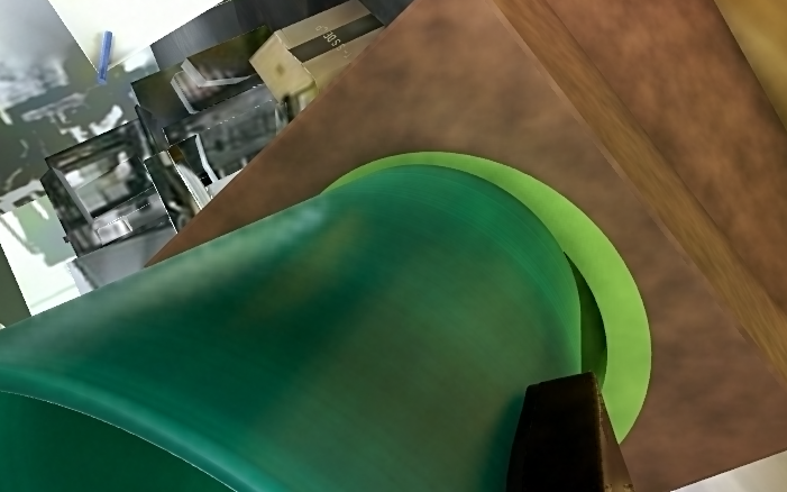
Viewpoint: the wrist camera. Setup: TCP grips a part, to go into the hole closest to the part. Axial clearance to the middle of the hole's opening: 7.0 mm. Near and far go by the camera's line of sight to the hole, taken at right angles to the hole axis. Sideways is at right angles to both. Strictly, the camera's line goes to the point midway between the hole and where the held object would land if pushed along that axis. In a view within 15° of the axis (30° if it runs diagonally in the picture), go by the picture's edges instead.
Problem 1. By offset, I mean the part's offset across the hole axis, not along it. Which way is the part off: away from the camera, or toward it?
toward
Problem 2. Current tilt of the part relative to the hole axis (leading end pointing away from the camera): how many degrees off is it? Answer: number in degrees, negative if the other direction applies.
-0.8
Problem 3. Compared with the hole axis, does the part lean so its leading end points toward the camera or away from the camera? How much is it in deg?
0.8 deg toward
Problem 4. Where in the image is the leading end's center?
(436, 297)
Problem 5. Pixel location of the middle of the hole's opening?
(447, 338)
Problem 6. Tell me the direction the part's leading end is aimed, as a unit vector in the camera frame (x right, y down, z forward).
[0.34, -0.36, 0.87]
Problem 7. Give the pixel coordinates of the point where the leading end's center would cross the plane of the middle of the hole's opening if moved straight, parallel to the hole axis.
(447, 282)
